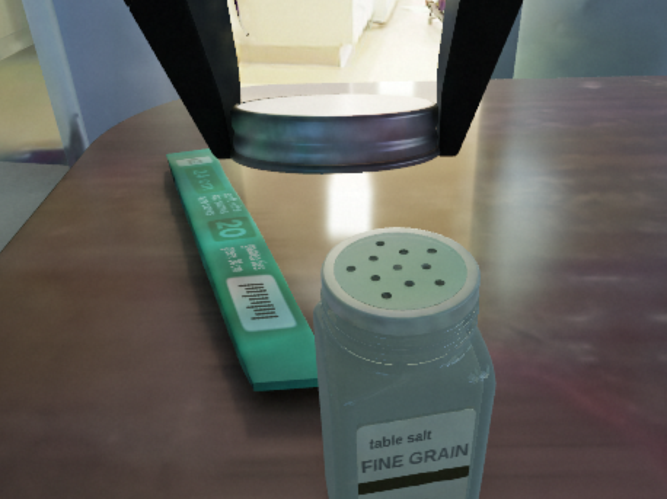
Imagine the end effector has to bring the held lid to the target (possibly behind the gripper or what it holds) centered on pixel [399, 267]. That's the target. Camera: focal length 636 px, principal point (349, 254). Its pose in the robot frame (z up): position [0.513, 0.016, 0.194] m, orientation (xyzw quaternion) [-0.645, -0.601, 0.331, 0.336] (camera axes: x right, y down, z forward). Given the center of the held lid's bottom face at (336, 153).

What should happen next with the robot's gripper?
Tilt the held lid's back end 14 degrees closer to the camera, pivoting on its lower end. Move the held lid 14.2 mm right and 2.8 mm farther from the camera. Then guide it straight on.
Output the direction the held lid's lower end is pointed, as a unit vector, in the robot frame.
[0.25, -0.03, -0.97]
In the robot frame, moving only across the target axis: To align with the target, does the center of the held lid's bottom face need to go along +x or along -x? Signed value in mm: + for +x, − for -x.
-1.6
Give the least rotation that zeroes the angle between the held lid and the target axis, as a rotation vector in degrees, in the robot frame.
[2, 14, 0]
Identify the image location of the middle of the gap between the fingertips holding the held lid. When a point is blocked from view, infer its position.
(347, 149)
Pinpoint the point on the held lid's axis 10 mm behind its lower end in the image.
(335, 105)
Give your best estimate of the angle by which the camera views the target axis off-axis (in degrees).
55
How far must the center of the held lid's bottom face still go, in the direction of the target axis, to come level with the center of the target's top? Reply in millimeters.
31.9 mm
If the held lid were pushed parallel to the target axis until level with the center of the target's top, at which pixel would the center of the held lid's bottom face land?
(340, 274)
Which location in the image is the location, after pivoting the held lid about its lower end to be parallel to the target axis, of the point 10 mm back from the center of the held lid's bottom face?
(334, 108)
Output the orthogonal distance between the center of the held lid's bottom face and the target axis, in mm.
14.5
